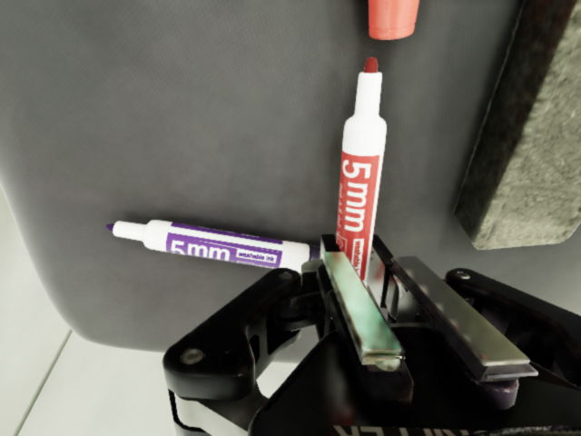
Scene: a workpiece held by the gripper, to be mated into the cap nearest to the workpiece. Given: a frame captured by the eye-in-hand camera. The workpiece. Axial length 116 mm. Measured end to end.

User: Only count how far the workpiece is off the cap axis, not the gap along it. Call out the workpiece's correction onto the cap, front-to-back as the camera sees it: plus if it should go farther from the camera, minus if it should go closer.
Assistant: +4.4 mm
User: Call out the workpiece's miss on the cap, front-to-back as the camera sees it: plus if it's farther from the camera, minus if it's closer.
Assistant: -4.4 mm
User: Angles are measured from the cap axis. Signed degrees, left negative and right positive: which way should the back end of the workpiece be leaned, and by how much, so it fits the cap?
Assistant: +3°
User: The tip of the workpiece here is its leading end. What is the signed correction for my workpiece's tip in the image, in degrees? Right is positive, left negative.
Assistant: -3°
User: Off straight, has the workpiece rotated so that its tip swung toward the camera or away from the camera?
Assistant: Away from the camera
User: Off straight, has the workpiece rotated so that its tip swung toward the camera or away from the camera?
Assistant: Away from the camera
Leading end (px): (371, 57)
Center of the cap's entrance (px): (390, 34)
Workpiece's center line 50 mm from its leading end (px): (359, 182)
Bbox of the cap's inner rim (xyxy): [371, 29, 410, 39]
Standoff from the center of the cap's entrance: 6.3 mm
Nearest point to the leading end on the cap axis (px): (389, 52)
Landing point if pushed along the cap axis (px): (372, 38)
